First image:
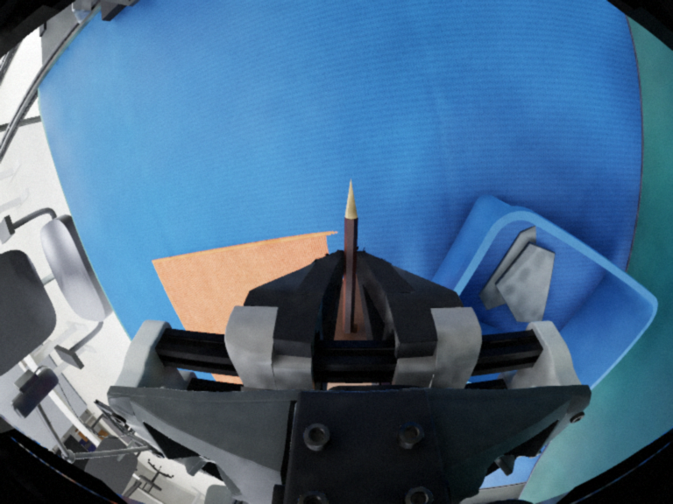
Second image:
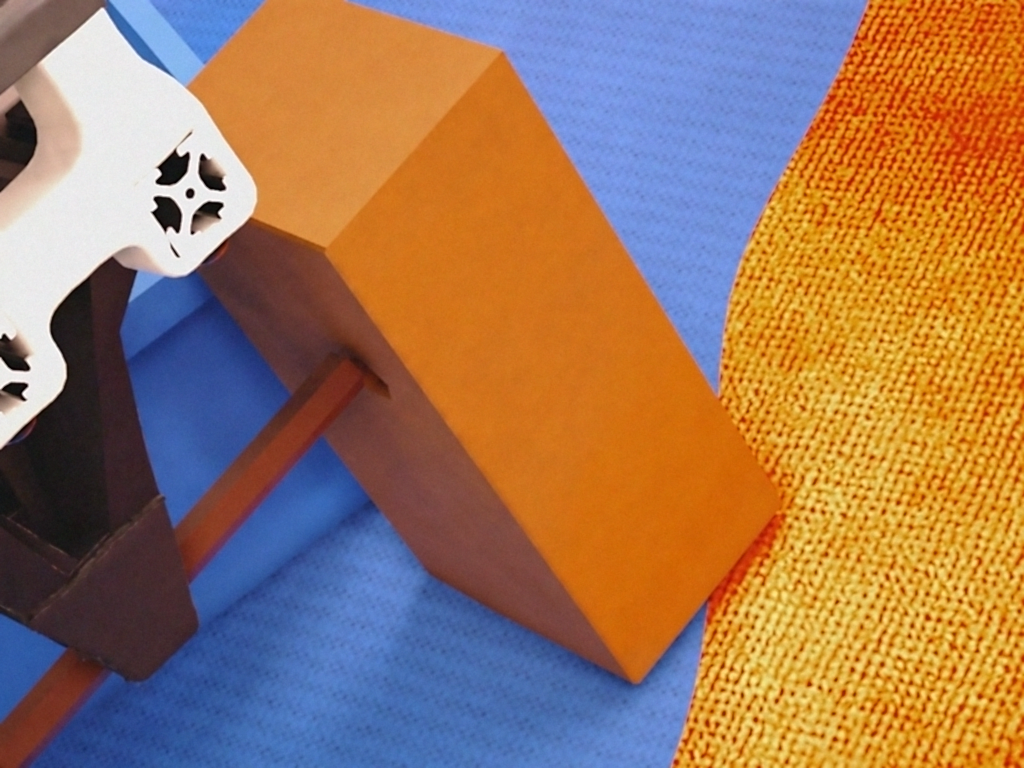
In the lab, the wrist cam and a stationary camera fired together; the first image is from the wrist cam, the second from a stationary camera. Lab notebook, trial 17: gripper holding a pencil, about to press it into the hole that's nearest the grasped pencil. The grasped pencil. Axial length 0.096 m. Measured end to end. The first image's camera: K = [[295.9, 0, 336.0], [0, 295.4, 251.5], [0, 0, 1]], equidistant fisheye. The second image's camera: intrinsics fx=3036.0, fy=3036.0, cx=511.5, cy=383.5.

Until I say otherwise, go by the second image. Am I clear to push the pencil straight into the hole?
No. Shift the pencil 0.27 cm to the right and 0.57 cm away from the viewer. Then push it straight in.
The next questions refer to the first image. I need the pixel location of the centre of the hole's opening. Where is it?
(352, 328)
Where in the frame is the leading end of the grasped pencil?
(347, 330)
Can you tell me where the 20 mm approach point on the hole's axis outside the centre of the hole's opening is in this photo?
(354, 303)
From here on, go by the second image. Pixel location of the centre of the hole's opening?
(366, 375)
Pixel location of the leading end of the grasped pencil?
(349, 367)
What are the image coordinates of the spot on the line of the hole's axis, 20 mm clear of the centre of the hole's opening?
(278, 476)
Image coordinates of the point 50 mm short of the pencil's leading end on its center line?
(119, 624)
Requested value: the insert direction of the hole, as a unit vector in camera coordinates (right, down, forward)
[0.62, -0.73, 0.29]
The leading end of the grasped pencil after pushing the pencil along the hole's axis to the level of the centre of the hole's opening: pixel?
(359, 355)
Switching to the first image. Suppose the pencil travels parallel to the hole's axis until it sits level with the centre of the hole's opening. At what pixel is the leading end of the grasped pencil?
(347, 333)
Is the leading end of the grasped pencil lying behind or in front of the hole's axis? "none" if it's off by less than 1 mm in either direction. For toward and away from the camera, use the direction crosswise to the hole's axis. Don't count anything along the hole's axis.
In front
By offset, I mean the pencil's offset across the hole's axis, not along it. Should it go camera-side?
No.
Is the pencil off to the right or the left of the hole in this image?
The left
